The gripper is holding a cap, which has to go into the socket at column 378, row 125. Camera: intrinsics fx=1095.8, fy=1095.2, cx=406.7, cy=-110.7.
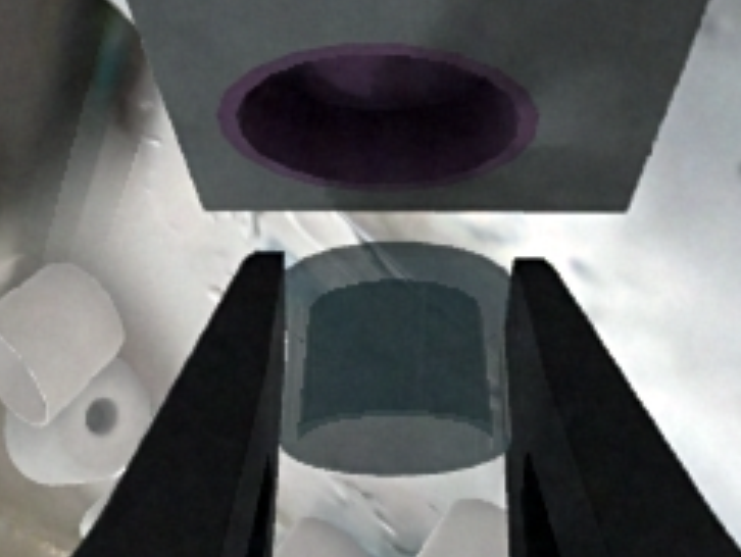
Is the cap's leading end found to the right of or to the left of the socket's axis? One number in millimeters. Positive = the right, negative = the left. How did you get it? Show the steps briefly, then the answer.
Leading end at (395,292), socket at (378,125)
Gap along the axis ≈ 8.7 mm
Pushed straight in, it lands at (396,200)
Its miss has a component of 19.5 px to the right
Scale that way ≈ 10.99 px/mm
Offset = 19.5 / 10.99 = 1.8 mm
=> 1.8
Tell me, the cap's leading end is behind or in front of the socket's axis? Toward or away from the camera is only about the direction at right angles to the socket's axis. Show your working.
Leading end at (395,292), socket at (378,125)
Gap along the axis ≈ 8.7 mm
Pushed straight in, it lands at (396,200)
Its miss has a component of 74.4 px away from the viewer
Scale that way ≈ 4.74 px/mm
Offset = 74.4 / 4.74 = 15.7 mm
=> behind
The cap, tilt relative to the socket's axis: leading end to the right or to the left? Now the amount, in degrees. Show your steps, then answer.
Leading end at (395,292)
10 mm back along its center line: (395,407)
If it were straight, that would be at (394,409)
The difference has a component of 1.3 px to the right
At about 11.68 px/mm, that's 1.3 / 11.68 = 0.1 mm
Its tail end leans asin(0.1 / 10) = 1° that way, so its leading end points to the left
=> 1° left
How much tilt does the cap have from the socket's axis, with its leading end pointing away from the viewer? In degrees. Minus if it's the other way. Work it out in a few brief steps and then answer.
If it were straight, the cap would be seen about 71° from end-on
It's seen about 68° from end-on
Its tail end leans 71 - 68 = 3° toward the viewer, so its leading end points away from the viewer
=> 3
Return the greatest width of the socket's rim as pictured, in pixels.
284
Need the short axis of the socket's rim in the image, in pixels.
130
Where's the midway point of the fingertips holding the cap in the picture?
(395,298)
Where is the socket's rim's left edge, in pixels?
(236,123)
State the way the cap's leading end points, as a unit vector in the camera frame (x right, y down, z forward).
[-0.01, -0.75, 0.67]
